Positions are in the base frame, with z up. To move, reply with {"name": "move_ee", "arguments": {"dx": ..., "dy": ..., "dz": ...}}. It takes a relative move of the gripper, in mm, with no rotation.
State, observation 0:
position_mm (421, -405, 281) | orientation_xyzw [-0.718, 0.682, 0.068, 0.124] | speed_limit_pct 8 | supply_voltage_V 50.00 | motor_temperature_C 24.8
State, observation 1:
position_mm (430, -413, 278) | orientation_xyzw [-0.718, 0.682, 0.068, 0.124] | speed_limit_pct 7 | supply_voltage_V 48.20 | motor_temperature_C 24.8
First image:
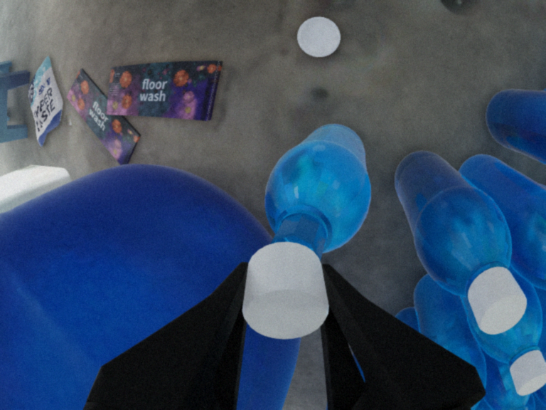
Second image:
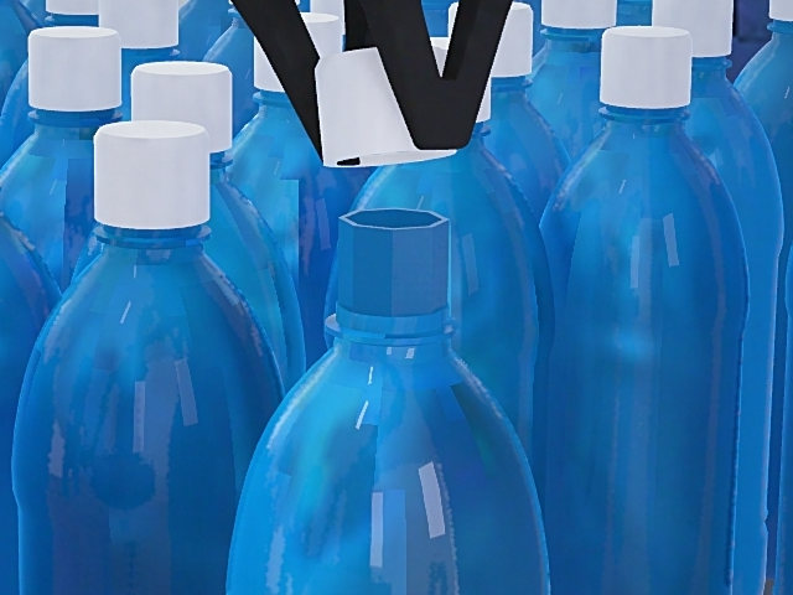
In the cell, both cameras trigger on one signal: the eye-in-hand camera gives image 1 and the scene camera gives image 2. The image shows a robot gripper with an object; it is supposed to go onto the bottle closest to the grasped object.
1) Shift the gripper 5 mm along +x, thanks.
{"name": "move_ee", "arguments": {"dx": 5, "dy": 0, "dz": 0}}
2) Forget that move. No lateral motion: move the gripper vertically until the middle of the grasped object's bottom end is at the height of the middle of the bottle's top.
{"name": "move_ee", "arguments": {"dx": 0, "dy": 0, "dz": -14}}
